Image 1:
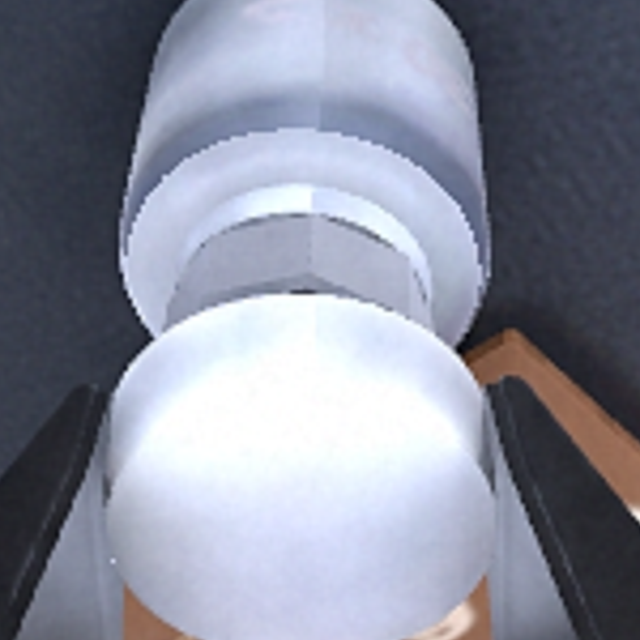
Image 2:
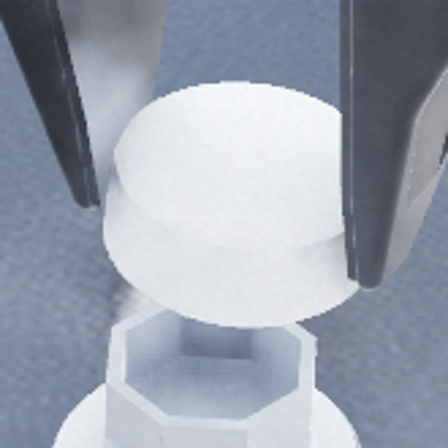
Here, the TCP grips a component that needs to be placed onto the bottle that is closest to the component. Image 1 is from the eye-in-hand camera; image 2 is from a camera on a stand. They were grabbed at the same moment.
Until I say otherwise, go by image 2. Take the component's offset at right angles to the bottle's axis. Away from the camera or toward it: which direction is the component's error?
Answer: Away from the camera.
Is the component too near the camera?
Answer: No
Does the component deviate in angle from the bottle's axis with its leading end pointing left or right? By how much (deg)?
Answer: left, 4 degrees
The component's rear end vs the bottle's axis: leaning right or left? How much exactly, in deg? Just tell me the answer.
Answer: right, 4 degrees
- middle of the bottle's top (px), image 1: (296, 380)
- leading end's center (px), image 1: (298, 428)
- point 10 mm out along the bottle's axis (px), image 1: (290, 471)
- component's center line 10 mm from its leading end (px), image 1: (300, 528)
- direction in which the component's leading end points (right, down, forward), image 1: [-0.08, -0.44, 0.90]
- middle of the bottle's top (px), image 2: (211, 359)
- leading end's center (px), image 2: (238, 248)
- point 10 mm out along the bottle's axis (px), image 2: (212, 283)
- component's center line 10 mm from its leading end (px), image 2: (247, 170)
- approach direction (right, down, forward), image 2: [-0.03, 0.75, 0.66]
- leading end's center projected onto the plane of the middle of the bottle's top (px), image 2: (236, 329)
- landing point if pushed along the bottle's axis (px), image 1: (305, 331)
